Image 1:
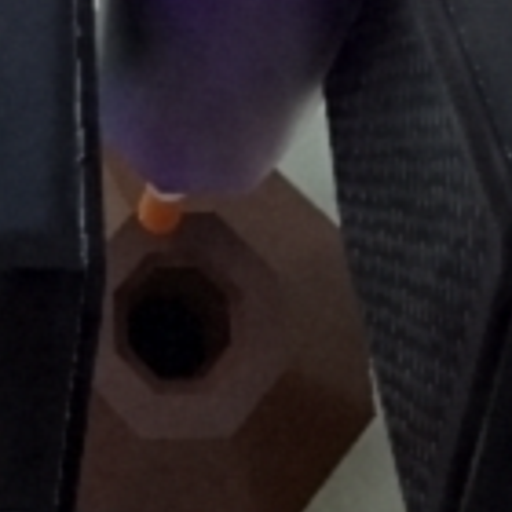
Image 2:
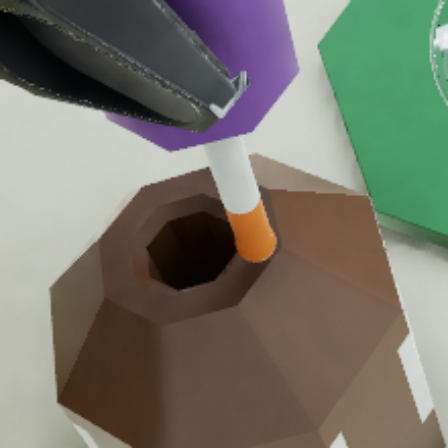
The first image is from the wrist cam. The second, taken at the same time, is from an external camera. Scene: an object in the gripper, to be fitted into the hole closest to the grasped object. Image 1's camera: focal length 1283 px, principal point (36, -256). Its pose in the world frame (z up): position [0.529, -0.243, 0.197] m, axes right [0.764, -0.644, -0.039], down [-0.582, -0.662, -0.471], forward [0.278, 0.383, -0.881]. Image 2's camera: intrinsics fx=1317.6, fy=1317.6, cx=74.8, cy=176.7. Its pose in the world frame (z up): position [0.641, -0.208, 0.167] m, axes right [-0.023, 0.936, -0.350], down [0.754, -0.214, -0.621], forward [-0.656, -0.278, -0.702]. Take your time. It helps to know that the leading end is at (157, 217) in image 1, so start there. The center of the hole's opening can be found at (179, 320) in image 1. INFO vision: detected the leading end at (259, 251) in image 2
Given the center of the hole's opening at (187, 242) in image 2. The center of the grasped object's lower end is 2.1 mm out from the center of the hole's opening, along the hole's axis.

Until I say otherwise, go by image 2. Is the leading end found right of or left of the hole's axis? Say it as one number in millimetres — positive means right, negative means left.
7.2
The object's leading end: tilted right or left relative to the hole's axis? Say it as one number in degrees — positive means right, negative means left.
-2
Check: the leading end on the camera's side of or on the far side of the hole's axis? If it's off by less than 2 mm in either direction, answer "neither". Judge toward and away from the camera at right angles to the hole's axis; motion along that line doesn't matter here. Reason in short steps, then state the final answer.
Leading end at (259, 251), hole at (187, 242)
Gap along the axis ≈ 2.1 mm
Pushed straight in, it lands at (263, 261)
Its miss has a component of 48.8 px towards the camera
Scale that way ≈ 6.55 px/mm
Offset = 48.8 / 6.55 = 7.5 mm
Answer: camera's side
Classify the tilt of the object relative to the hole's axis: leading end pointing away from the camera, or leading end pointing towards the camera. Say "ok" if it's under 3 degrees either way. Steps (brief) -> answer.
If it were straight, the object would be seen about 39° from end-on
It's seen about 30° from end-on
Its top leans 39 - 30 = 9° towards the camera, so its leading end points away from the camera
Answer: away
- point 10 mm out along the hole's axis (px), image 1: (185, 313)
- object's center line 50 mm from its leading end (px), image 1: (217, 21)
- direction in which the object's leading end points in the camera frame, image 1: [-0.02, 0.60, 0.80]
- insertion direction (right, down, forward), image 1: [0.04, 0.47, 0.88]
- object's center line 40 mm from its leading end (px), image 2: (188, 39)
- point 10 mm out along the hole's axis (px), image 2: (161, 192)
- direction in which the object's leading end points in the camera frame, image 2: [0.27, 0.52, 0.81]
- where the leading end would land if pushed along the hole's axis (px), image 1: (156, 220)
